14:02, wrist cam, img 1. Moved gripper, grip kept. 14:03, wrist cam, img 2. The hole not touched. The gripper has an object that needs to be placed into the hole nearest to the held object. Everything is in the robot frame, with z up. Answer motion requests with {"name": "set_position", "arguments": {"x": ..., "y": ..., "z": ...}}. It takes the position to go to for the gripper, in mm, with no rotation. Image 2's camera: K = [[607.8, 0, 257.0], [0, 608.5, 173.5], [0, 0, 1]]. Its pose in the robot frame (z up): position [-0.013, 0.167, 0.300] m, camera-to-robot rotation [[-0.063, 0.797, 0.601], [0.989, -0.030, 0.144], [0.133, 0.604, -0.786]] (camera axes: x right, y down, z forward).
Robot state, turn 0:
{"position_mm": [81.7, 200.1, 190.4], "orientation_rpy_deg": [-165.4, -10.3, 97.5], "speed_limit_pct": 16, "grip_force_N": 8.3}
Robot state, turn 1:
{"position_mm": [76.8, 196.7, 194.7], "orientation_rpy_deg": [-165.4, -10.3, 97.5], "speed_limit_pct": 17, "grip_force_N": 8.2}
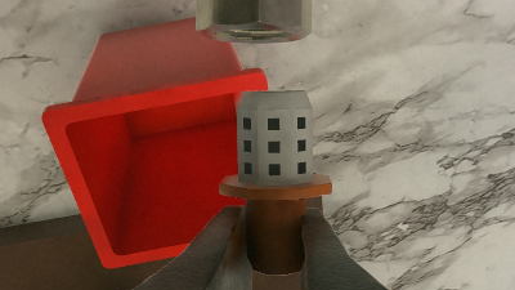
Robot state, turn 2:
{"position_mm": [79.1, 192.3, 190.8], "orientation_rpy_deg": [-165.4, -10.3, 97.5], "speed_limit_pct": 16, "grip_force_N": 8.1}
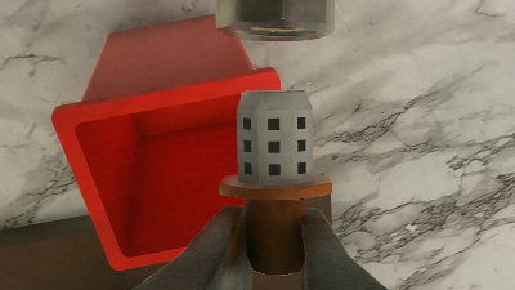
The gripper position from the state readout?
[79.1, 192.3, 190.8]
